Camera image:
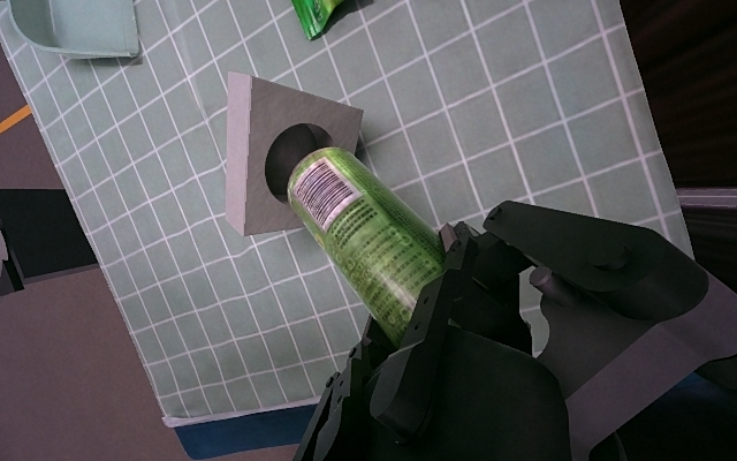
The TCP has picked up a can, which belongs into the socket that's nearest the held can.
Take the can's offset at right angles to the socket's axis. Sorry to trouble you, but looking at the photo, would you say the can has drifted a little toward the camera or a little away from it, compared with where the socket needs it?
away

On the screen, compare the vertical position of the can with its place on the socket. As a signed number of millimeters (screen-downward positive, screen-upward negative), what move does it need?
-2 mm

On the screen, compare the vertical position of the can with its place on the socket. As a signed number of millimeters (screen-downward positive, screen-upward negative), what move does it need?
-2 mm

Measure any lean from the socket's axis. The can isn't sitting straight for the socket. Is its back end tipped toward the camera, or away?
Away

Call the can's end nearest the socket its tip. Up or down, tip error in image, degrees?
Up 15.6°

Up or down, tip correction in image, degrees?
Down 15.6°
